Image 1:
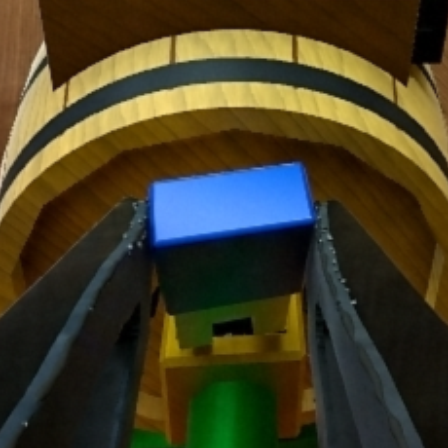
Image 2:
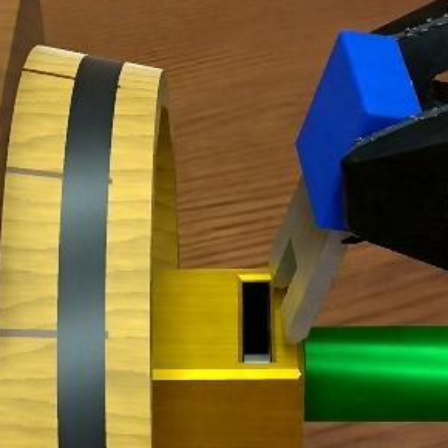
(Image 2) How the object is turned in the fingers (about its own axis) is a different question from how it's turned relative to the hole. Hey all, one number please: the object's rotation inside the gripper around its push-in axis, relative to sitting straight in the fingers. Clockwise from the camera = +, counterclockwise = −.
-10°

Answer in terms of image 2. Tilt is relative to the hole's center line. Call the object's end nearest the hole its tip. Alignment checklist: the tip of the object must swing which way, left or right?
right

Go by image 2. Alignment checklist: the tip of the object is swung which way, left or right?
left

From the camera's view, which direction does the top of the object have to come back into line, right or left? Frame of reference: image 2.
Left

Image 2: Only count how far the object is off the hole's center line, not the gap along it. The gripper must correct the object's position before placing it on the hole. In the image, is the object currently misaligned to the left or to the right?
To the right

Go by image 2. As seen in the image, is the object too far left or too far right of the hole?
Too far right

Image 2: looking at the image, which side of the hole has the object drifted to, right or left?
right

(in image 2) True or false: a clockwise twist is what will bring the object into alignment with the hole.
True
